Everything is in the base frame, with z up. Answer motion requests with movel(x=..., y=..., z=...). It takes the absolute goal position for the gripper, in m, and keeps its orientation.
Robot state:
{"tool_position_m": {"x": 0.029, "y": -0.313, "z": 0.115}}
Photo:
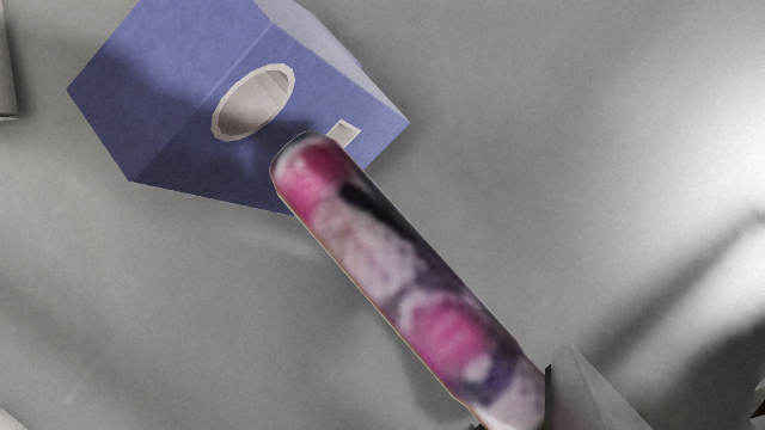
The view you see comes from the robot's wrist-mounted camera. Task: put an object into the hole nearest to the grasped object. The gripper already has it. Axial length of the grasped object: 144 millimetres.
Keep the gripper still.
movel(x=0.029, y=-0.313, z=0.115)
